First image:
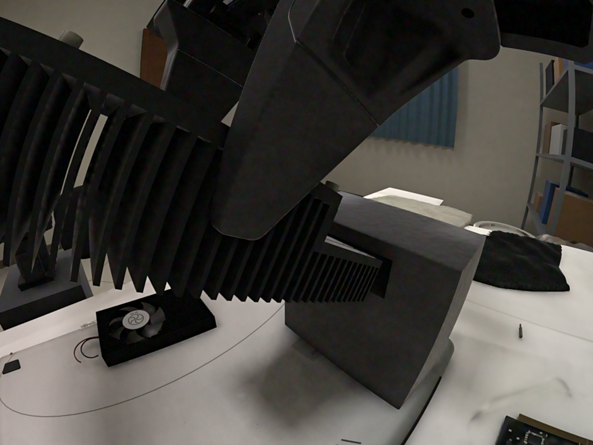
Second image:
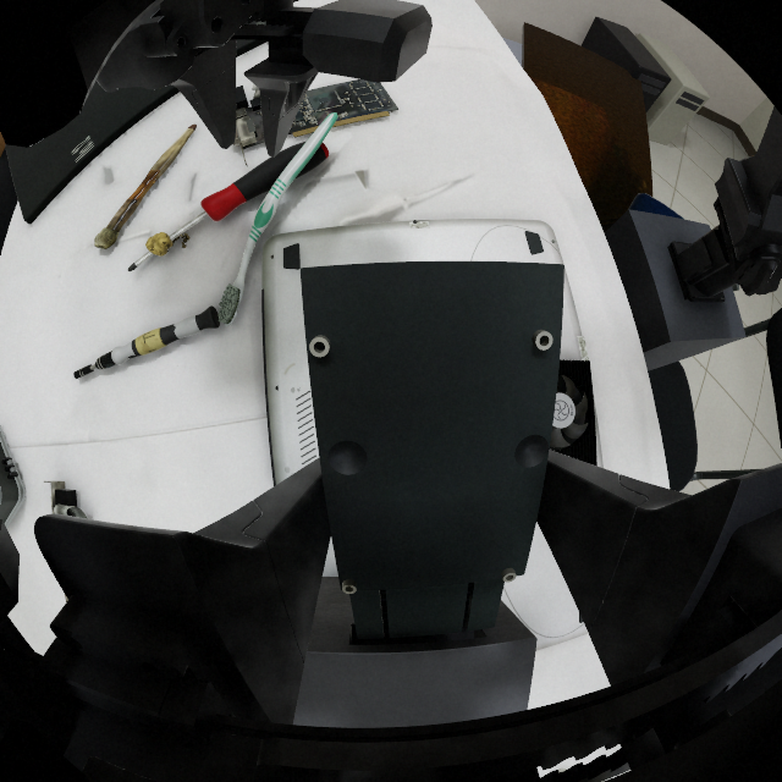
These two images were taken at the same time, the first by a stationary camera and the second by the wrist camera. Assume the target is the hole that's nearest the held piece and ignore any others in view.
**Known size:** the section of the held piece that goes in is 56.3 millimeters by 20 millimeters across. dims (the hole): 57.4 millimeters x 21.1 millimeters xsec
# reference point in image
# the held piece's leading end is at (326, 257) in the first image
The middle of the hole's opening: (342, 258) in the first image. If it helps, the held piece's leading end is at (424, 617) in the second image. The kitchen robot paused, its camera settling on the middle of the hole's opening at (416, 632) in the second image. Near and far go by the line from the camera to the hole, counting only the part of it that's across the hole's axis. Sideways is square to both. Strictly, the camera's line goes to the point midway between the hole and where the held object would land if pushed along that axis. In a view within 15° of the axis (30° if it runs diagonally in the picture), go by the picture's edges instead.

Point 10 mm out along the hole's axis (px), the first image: (328, 264)
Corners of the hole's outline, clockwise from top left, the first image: (305, 223), (392, 260), (384, 299), (304, 255)
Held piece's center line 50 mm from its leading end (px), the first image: (251, 238)
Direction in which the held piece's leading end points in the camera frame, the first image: [0.62, 0.24, 0.74]
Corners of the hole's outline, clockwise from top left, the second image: (351, 623), (474, 617), (487, 636), (348, 644)
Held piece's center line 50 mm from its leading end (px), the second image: (426, 531)
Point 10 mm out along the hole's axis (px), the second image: (416, 612)
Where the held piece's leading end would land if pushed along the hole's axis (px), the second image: (424, 633)
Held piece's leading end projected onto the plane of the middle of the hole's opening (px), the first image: (337, 252)
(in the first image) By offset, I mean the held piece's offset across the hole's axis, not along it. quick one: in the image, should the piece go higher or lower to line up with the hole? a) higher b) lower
b
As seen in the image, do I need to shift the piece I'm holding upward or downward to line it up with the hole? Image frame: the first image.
downward
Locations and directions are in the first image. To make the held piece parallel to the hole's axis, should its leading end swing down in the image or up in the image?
Up
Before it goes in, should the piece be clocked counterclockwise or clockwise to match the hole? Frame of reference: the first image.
counterclockwise
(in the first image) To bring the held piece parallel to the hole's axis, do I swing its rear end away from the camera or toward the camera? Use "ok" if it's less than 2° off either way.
Away
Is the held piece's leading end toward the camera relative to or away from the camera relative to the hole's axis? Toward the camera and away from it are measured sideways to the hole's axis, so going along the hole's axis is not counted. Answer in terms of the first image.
Away
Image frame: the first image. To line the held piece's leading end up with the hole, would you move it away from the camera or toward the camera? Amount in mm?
Toward, 1 mm
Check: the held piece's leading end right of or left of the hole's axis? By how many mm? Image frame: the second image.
Right, 3 mm
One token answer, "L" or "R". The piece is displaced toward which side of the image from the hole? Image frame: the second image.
R
